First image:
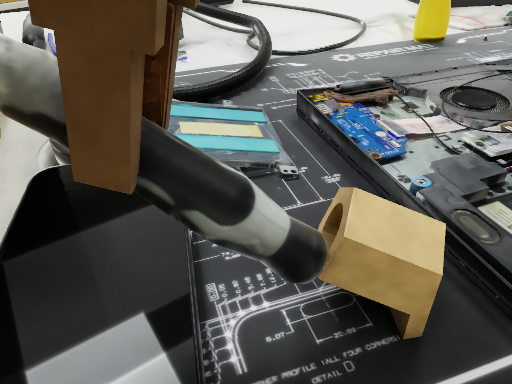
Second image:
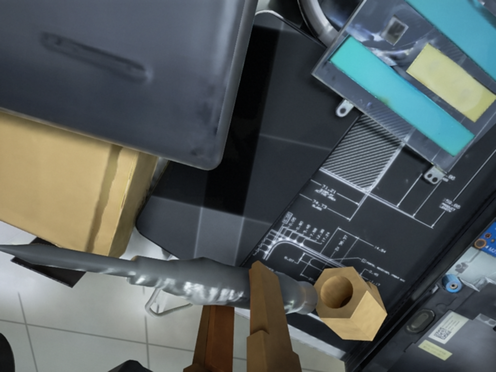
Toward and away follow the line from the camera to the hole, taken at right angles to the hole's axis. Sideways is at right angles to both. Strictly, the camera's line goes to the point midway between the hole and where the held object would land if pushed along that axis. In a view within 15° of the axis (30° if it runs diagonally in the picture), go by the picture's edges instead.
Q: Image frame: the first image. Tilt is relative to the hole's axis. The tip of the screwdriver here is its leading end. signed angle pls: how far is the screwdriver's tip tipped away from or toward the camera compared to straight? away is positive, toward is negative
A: +18°
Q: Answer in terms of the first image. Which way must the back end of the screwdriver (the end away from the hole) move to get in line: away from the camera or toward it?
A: Away from the camera
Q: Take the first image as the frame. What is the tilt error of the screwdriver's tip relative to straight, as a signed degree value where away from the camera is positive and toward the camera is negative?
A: +18°
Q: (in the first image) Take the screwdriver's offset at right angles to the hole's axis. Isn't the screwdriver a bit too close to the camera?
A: Yes
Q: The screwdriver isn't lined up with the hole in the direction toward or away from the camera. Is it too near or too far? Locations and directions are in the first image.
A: Too near
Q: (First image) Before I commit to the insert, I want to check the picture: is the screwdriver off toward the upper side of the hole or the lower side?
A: It's off toward the lower side in the picture.
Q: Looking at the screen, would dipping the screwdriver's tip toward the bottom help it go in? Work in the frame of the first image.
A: No
